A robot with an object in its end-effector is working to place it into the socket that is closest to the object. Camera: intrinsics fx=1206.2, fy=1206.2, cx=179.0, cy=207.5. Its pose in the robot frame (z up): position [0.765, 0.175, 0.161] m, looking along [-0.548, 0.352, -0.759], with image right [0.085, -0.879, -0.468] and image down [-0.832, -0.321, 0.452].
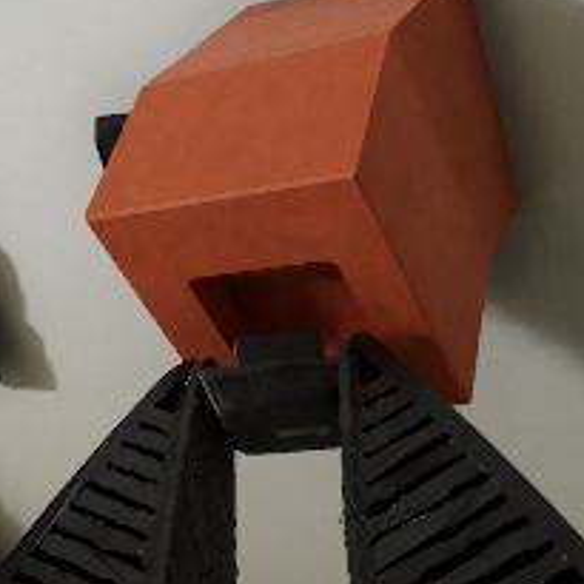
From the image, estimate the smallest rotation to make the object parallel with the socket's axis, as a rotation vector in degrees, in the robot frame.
[-15, 12, -1]

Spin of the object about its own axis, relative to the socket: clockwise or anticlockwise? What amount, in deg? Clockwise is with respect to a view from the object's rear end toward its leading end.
16.7° clockwise

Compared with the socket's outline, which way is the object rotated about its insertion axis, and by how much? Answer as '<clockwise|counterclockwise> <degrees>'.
clockwise 16.7

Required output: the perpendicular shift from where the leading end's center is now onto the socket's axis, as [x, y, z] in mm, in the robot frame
[0.5, 0.0, 0.1]

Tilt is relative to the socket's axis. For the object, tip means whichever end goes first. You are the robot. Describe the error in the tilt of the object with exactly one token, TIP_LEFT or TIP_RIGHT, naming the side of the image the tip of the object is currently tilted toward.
TIP_LEFT

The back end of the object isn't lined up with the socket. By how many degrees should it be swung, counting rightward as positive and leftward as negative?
-16.5°

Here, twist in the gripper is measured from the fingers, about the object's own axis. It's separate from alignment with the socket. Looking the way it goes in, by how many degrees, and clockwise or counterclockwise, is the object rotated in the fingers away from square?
It's rotated 9.1° clockwise away from square.

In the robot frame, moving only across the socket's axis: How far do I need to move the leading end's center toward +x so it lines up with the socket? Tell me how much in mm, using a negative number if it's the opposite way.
0

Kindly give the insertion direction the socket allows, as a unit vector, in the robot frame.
[0.24, 0.23, -0.94]

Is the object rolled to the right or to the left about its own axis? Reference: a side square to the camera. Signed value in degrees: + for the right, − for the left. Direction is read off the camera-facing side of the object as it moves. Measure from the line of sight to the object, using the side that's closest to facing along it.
-6.3

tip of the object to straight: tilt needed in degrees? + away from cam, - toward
+10.4°

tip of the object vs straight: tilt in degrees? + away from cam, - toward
-10.4°
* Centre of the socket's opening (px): (289, 324)
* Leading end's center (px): (282, 351)
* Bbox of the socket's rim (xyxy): [184, 259, 394, 380]
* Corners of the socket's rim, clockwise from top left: (184, 279), (334, 259), (394, 368), (250, 380)
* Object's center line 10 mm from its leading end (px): (286, 429)
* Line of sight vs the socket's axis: 52.0°
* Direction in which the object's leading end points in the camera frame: [-0.01, -0.85, 0.53]
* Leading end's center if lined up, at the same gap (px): (282, 349)
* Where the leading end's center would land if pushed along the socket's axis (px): (289, 326)
